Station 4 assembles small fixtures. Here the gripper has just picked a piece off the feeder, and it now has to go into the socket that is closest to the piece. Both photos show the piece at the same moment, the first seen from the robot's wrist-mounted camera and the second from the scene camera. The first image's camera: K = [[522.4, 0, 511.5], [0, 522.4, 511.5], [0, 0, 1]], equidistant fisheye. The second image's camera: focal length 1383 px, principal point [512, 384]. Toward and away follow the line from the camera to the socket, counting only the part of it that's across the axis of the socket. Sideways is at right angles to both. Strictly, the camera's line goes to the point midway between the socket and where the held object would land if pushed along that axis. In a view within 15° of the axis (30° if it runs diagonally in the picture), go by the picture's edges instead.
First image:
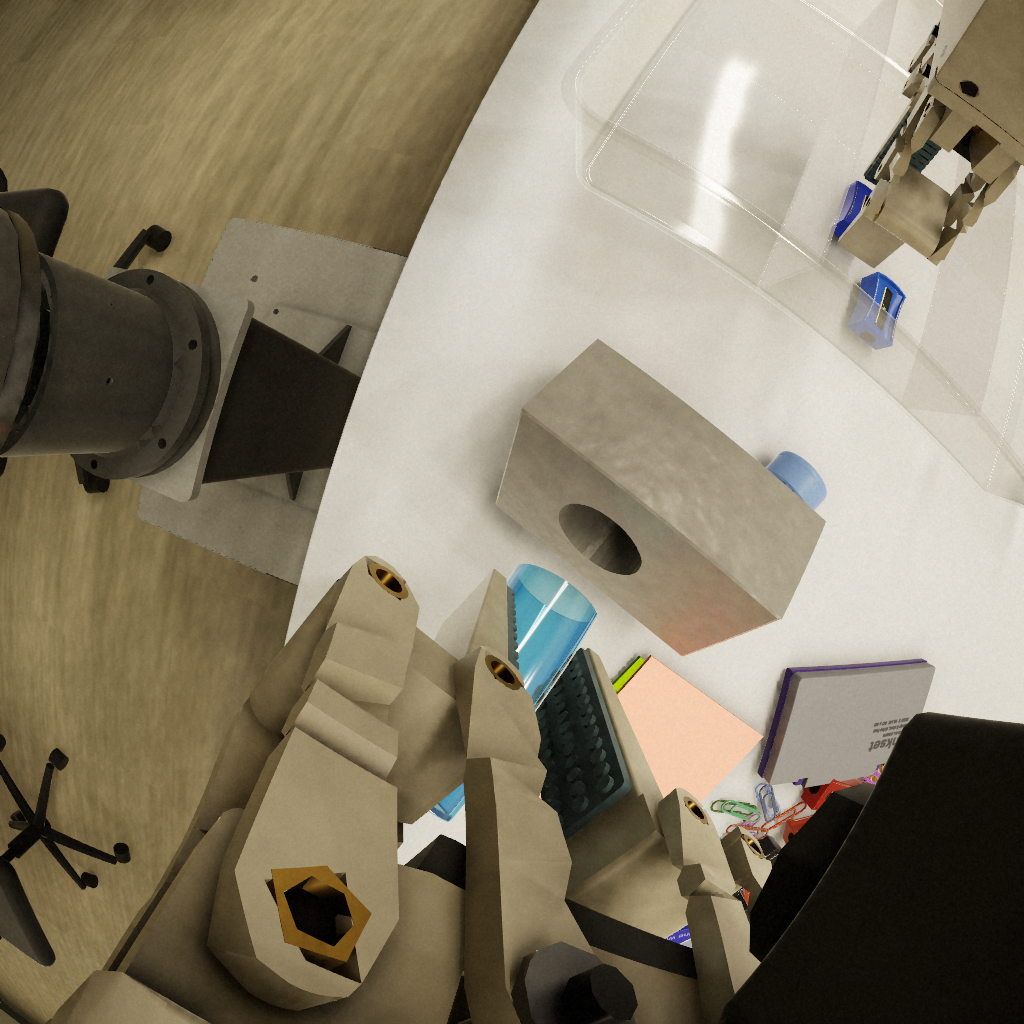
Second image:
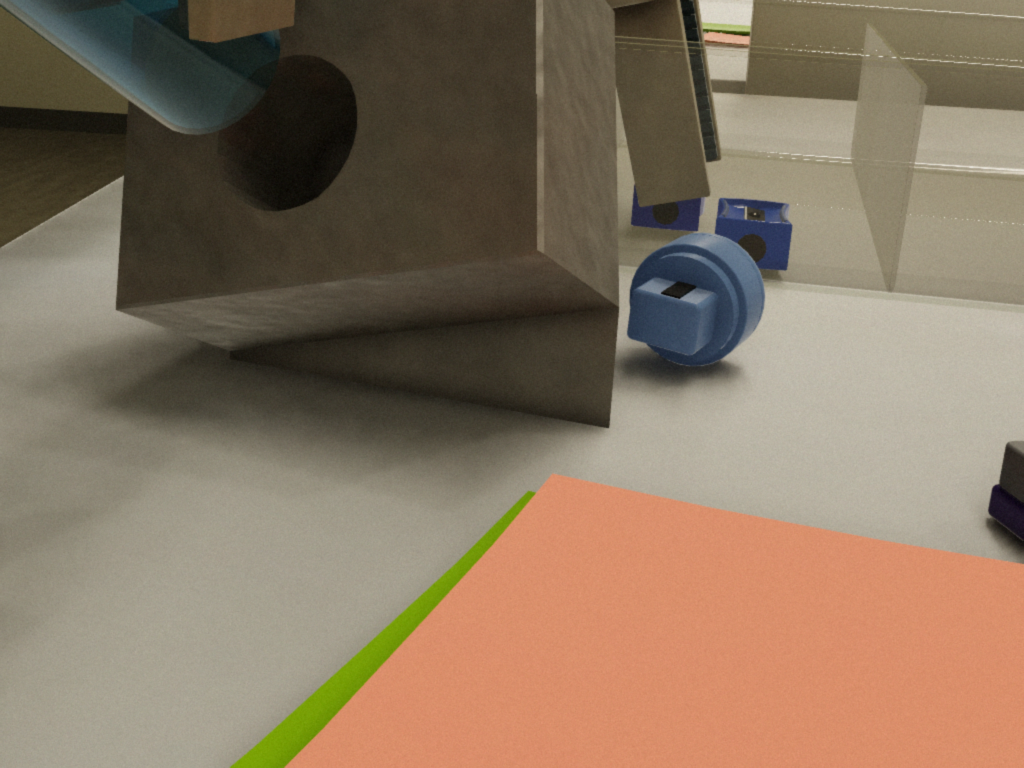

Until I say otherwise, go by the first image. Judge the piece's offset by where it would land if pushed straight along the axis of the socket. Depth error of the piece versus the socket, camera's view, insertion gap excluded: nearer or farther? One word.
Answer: nearer
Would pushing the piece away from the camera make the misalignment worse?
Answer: No
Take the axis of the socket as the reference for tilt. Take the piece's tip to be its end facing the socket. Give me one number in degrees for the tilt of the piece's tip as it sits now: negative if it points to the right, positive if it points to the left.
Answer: +5°
